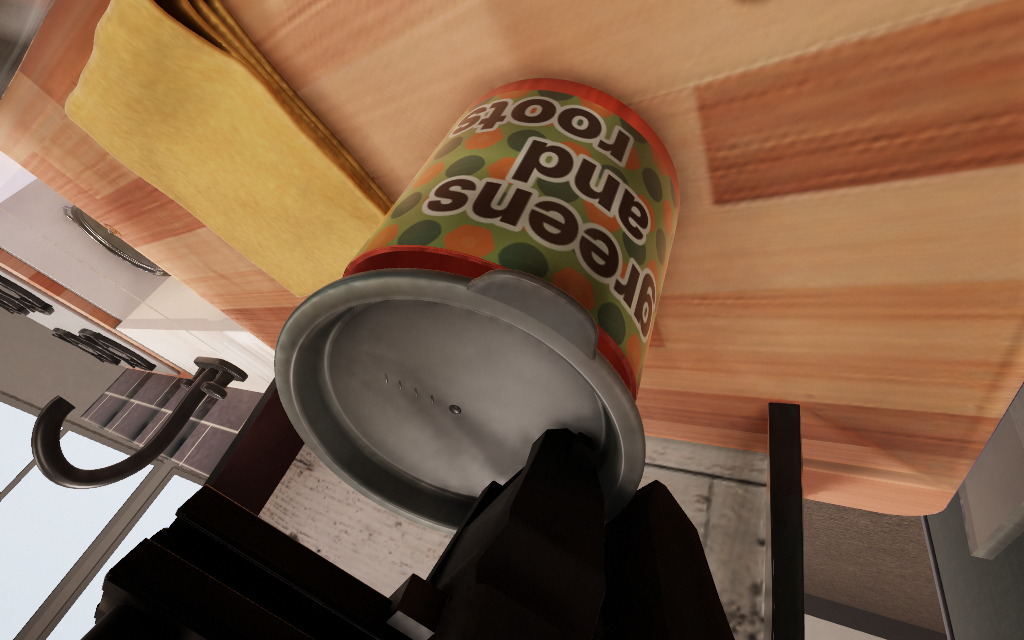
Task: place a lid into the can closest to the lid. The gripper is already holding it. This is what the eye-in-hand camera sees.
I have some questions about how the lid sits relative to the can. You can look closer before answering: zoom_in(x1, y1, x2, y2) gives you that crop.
zoom_in(170, 80, 700, 610)
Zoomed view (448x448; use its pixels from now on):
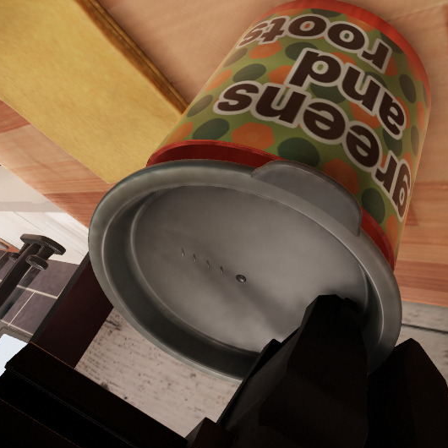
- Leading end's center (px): [245, 281]
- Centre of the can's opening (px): [263, 235]
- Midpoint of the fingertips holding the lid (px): [346, 348]
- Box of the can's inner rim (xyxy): [149, 144, 390, 295]
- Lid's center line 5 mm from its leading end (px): [237, 298]
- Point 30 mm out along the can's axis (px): [206, 357]
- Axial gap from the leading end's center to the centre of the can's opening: 13 mm
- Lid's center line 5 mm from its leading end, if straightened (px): [235, 301]
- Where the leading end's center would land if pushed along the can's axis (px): [267, 232]

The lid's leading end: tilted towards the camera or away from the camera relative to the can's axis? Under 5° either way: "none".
Away

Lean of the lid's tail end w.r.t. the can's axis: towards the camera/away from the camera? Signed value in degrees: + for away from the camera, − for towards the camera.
-21.1

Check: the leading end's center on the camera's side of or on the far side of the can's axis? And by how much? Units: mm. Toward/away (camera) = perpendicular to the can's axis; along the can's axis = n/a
Camera's side, 3 mm

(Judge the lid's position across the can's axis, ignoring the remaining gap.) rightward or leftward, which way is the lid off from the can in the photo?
rightward

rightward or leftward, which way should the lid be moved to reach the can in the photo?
leftward

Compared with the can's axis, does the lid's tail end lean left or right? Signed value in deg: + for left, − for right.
-0.8

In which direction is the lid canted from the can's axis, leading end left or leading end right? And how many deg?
Left, 0.8°
